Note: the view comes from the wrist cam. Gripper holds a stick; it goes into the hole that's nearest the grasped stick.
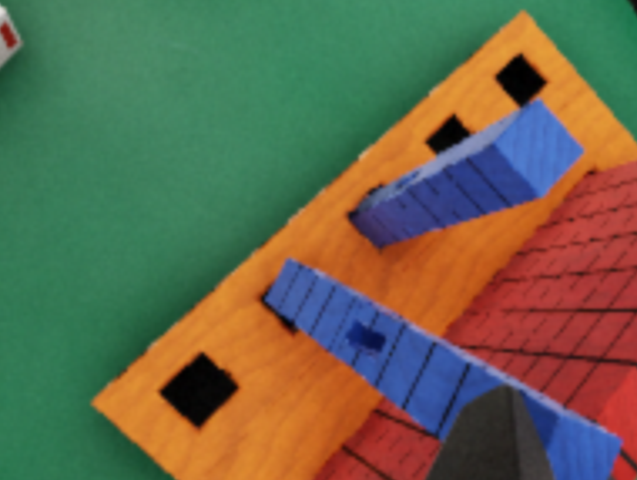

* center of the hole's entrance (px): [296, 297]
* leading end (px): [296, 287]
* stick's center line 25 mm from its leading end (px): [324, 305]
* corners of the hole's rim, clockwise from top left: [255, 298], [297, 259], [335, 297], [295, 336]
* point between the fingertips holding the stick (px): [534, 416]
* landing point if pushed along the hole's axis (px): [294, 288]
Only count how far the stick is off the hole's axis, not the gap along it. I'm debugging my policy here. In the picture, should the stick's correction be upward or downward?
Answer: Downward
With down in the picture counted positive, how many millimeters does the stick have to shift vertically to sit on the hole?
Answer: 2.9 mm
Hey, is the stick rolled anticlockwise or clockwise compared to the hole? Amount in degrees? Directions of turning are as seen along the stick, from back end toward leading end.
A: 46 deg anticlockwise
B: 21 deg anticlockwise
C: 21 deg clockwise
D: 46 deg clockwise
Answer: B
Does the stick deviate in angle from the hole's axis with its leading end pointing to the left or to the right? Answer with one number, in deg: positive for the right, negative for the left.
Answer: -9
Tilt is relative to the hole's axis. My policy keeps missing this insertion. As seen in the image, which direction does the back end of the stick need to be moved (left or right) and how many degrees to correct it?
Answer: Left, 9 degrees
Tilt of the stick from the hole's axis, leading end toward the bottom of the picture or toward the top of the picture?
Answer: up
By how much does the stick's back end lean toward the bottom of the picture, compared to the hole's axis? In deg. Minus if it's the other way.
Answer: 13
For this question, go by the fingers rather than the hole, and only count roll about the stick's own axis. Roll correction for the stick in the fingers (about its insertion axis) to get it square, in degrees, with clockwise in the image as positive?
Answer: 9°
